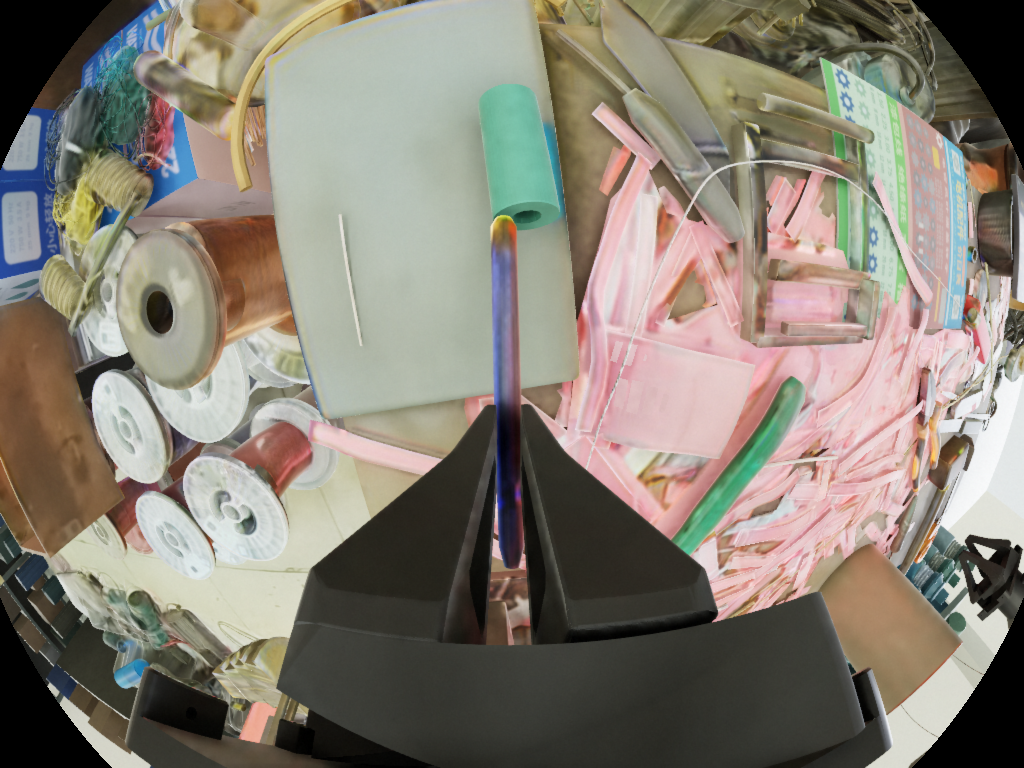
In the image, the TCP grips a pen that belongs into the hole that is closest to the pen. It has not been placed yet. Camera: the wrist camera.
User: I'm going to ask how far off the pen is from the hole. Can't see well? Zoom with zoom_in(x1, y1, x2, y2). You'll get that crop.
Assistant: zoom_in(430, 200, 550, 320)
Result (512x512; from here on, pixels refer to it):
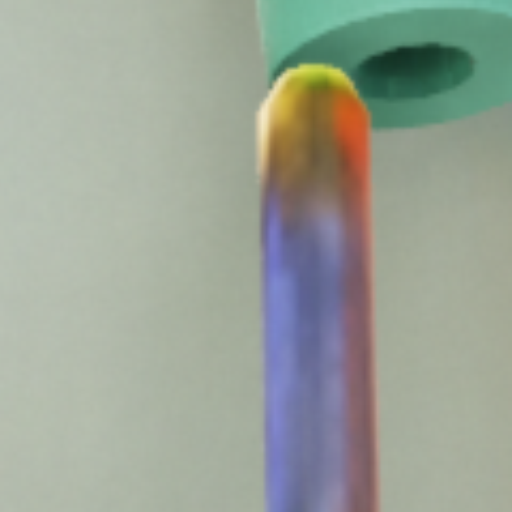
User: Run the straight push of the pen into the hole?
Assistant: No. Tilt the pen's rear end 6 deg to the right, pivoting on its leading end. Shift the pen 8 mm to the right and 3 mm further from the camera. Then guide it straight in.
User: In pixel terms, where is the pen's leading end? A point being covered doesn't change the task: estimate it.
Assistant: (312, 79)
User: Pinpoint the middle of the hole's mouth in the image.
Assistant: (412, 73)
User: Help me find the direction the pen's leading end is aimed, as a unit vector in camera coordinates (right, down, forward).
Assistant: [-0.02, -1.00, 0.00]
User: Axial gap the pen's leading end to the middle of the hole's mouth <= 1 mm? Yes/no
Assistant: Yes
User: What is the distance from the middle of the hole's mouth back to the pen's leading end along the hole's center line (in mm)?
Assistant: 1 mm
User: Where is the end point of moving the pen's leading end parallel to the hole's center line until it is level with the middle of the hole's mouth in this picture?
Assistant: (311, 69)
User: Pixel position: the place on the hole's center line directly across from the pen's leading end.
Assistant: (413, 83)
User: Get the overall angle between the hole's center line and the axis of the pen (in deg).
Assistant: 6 deg
